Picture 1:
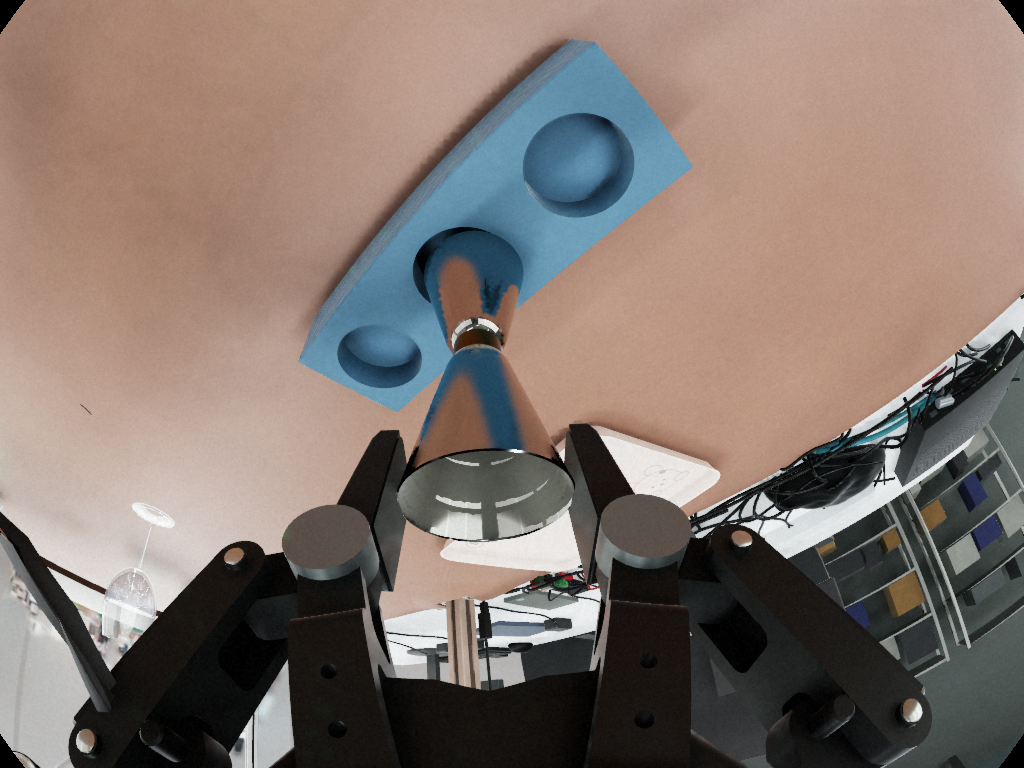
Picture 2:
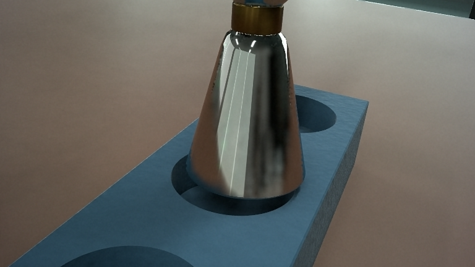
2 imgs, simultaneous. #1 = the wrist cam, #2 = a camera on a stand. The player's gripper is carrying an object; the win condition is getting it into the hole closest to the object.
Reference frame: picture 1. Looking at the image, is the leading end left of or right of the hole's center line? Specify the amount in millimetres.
right, 4.6 mm
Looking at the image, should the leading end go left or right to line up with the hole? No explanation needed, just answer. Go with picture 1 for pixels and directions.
left
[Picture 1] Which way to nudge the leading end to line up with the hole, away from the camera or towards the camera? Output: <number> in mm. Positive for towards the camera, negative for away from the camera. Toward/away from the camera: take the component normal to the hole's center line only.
-0.2
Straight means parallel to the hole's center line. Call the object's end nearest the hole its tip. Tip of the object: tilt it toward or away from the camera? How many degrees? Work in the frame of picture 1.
Toward, 3°
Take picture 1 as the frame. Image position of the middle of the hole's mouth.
[463, 272]
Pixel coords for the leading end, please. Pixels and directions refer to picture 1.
[473, 276]
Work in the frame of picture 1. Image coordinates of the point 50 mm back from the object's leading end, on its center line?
[476, 342]
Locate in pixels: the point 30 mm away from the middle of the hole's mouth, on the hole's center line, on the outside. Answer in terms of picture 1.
[464, 311]
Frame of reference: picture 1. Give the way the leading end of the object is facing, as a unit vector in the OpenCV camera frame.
[-0.09, -0.69, 0.72]
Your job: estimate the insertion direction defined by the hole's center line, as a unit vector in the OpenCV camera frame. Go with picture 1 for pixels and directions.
[-0.10, -0.73, 0.68]
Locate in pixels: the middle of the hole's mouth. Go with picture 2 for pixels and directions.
[233, 177]
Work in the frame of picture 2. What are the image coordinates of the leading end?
[245, 167]
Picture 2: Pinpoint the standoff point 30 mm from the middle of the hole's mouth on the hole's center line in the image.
[240, 105]
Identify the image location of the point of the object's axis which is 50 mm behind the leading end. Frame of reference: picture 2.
[255, 37]
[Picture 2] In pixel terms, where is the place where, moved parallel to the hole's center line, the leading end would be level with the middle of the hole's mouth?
[244, 175]
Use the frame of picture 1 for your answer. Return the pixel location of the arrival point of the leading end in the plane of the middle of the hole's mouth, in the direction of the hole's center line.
[473, 271]
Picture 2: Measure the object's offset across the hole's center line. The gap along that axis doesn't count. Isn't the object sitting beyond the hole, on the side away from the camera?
Yes
